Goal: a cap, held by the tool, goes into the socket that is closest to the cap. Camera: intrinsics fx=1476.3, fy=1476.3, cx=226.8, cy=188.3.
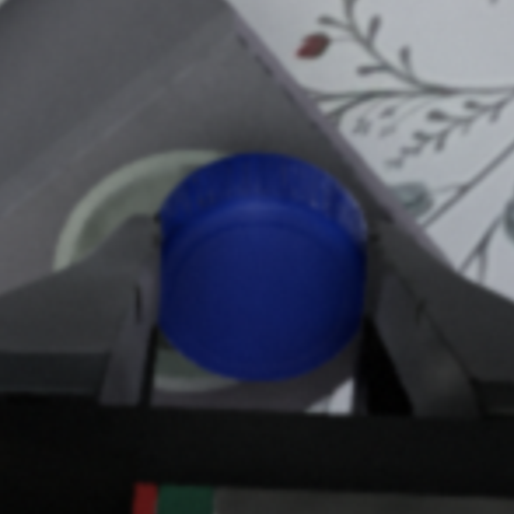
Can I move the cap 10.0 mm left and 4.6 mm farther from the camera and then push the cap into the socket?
No. Swing the cap's back end 5.3° right and 3.8° closer to the camera, pivoting on its leading end. Then make that move, and guide it straight in.
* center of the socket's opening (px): (191,275)
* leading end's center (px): (259,247)
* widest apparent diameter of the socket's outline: 243 px
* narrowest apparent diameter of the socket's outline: 212 px
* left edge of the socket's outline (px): (70,291)
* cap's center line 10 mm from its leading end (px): (259,287)
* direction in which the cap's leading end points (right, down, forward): [0.02, -0.50, 0.87]
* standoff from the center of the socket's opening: 2.7 mm
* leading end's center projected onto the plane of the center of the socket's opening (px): (258,238)
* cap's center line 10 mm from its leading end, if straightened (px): (265,282)
